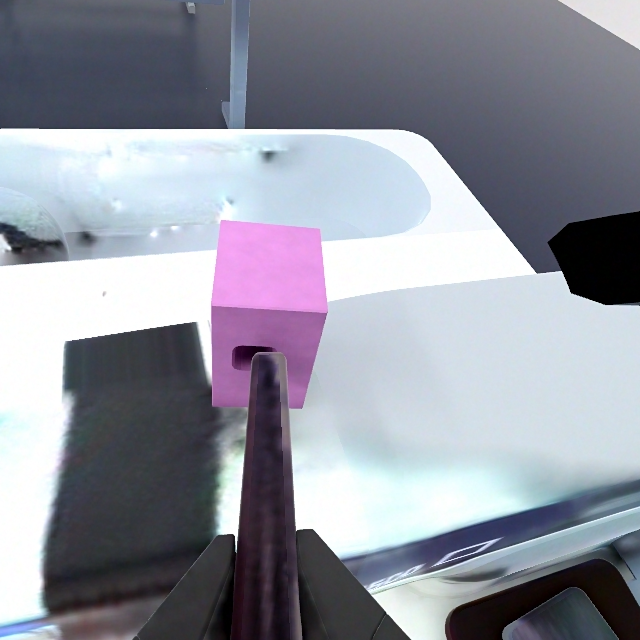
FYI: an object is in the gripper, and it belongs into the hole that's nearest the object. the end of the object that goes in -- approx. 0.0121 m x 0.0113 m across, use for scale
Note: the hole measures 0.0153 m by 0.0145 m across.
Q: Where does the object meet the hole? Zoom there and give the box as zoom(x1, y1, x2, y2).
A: zoom(170, 260, 400, 490)
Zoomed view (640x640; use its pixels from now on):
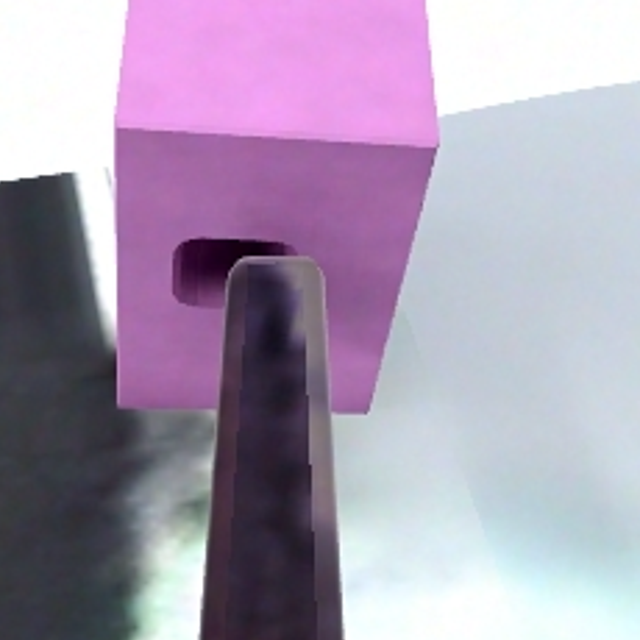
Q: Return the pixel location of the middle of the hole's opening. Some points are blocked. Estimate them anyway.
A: (235, 275)
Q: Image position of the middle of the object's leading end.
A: (276, 280)
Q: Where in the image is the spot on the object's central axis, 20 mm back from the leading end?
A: (274, 421)
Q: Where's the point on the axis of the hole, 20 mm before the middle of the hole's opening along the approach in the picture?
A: (230, 417)
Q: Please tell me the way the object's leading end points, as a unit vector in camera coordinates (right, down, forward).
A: [-0.07, -0.68, 0.73]
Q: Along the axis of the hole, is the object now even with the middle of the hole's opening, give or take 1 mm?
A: No
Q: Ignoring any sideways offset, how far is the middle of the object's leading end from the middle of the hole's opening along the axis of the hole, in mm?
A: 7.0 mm
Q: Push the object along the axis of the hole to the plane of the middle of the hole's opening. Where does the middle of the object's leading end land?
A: (276, 232)
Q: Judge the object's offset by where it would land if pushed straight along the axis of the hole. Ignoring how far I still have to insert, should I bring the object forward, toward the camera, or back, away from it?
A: I should bring it back.
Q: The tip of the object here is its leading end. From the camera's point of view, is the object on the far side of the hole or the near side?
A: The near side
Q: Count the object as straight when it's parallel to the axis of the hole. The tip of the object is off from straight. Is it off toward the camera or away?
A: away
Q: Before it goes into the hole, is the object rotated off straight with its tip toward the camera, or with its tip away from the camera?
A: It's rotated with its tip away from the camera.
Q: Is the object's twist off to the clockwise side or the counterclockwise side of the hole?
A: counterclockwise
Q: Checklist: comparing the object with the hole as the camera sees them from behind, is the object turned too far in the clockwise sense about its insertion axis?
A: No
